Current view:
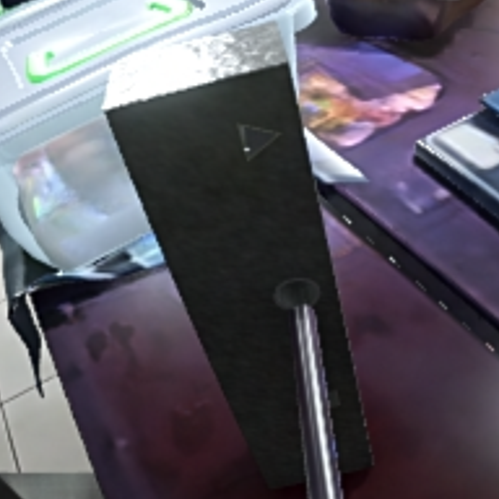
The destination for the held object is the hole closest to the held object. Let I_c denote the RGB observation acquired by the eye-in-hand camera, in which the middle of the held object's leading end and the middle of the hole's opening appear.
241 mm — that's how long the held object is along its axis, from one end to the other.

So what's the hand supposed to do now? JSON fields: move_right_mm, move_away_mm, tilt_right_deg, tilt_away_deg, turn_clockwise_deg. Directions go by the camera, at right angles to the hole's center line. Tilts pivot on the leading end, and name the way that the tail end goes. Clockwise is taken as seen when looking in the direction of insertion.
{"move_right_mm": -0.2, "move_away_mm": -2.0, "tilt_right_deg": 1, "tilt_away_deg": 3, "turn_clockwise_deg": 0}
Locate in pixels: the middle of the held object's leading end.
(301, 314)
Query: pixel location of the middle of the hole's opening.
(297, 294)
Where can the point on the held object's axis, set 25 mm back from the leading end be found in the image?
(312, 375)
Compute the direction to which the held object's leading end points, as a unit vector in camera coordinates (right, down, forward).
[-0.11, -0.60, 0.79]
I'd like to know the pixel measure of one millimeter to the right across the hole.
3.2
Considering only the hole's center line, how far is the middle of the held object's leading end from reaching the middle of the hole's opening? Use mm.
6.7 mm
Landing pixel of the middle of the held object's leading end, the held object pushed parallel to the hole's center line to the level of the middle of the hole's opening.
(298, 299)
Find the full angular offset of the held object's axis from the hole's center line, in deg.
2.7 deg
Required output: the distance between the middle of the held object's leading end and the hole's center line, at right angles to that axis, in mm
2.1 mm
